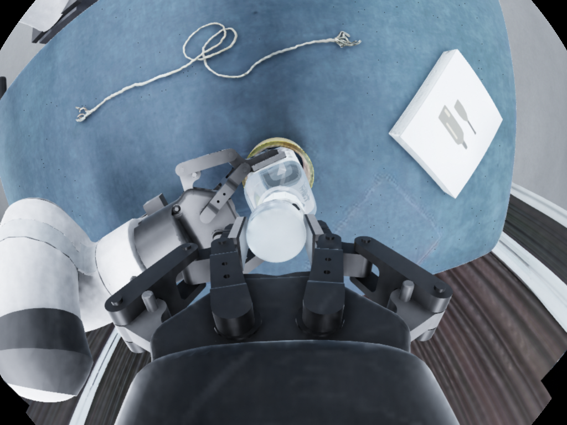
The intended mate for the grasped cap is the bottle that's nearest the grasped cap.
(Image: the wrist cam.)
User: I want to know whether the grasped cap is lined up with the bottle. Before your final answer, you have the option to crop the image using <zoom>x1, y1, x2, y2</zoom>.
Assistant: <zoom>220, 170, 320, 270</zoom>
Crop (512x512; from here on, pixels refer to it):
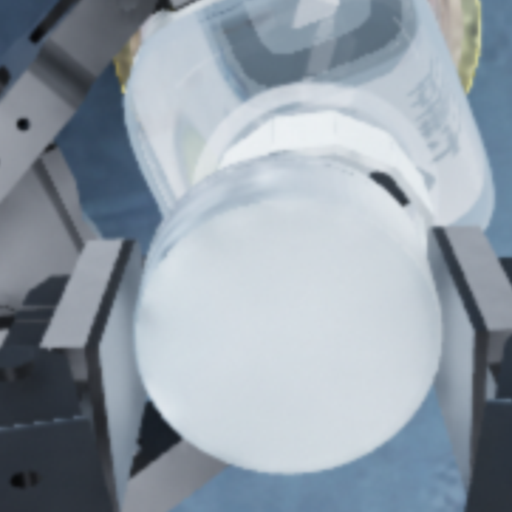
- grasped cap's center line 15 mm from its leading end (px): [287, 335]

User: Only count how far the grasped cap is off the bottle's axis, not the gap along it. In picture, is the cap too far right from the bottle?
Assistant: No

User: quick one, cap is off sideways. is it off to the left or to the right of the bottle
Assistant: to the left
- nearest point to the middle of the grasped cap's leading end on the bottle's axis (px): [319, 268]
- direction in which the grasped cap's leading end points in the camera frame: [-0.04, -0.33, 0.94]

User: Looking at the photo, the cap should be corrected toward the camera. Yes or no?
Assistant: Yes

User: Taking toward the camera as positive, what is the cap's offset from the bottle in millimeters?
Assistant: -3.4 mm
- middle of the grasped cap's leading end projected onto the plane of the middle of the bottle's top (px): [286, 280]
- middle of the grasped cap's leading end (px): [286, 290]
